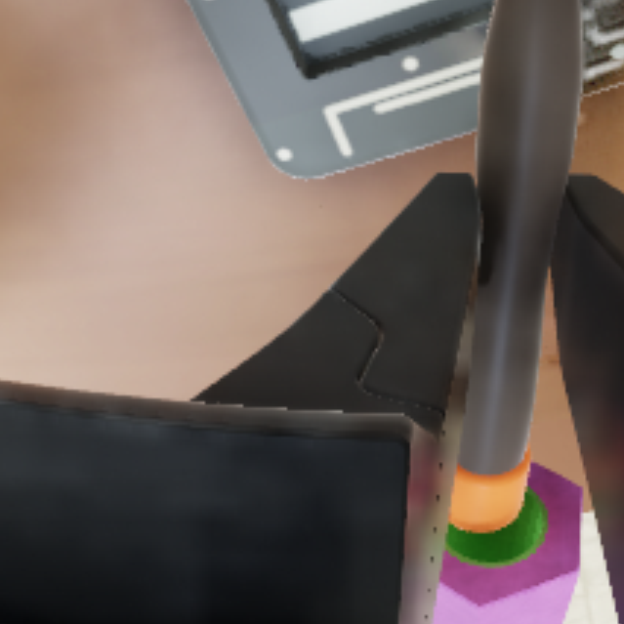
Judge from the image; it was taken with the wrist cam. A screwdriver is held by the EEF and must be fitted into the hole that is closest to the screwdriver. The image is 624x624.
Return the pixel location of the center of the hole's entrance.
(490, 519)

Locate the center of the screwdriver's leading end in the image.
(478, 503)

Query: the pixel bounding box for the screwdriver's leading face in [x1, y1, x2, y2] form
[436, 471, 521, 537]

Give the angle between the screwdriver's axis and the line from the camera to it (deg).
37

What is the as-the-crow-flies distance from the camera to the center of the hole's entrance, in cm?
14.0 cm

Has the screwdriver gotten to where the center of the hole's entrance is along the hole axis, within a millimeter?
Yes

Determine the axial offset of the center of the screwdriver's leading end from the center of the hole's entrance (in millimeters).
0.4

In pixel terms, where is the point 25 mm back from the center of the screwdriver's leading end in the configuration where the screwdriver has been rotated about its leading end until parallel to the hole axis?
(495, 384)

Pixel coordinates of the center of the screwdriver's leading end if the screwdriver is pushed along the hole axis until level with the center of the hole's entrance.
(478, 505)

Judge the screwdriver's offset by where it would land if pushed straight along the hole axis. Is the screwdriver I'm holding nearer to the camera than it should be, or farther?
It's farther than it should be.

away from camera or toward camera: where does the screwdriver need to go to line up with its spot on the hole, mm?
toward camera, 2.2 mm

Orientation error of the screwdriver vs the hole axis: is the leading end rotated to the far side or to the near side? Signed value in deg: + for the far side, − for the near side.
-2

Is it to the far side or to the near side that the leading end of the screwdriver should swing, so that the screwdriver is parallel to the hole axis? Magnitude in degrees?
2° to the far side
